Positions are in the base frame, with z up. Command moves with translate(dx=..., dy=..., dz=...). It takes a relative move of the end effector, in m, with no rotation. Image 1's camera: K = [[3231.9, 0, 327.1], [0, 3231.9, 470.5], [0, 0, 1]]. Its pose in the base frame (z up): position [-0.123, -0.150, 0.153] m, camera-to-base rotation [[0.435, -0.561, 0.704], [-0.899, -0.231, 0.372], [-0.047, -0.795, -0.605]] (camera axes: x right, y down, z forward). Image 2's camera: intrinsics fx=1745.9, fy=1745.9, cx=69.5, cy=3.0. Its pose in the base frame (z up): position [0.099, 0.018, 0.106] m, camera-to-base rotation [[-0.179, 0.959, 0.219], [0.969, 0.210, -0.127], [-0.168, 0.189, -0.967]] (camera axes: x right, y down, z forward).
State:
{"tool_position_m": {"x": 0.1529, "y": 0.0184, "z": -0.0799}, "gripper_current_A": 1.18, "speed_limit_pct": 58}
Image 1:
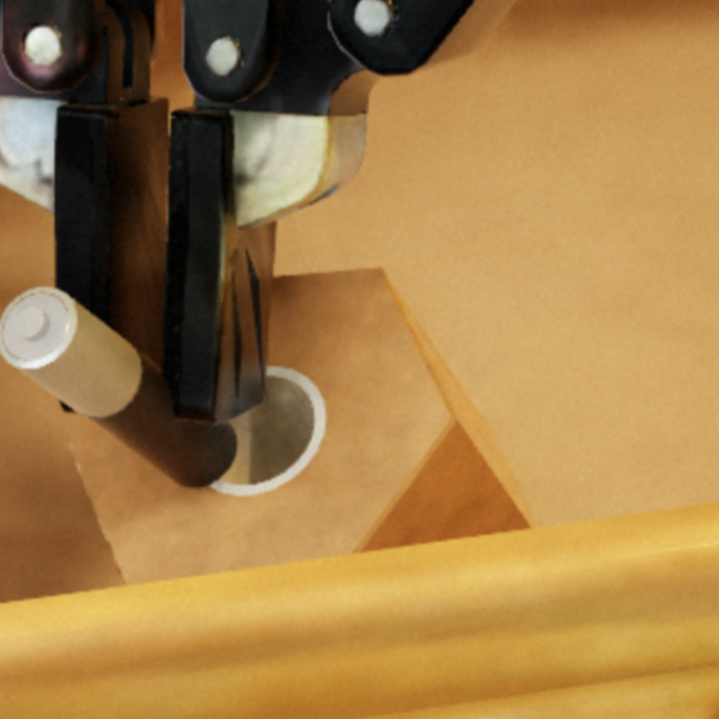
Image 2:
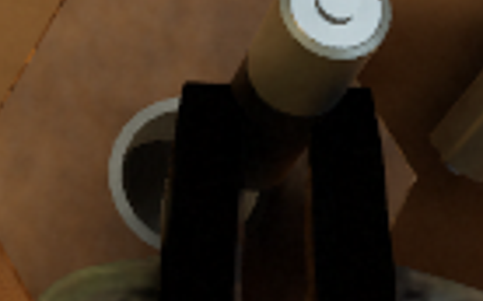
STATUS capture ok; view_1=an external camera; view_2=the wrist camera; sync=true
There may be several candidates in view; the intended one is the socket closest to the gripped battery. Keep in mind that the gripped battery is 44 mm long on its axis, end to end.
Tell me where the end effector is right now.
{"x": 0.1529, "y": 0.0184, "z": -0.0799}
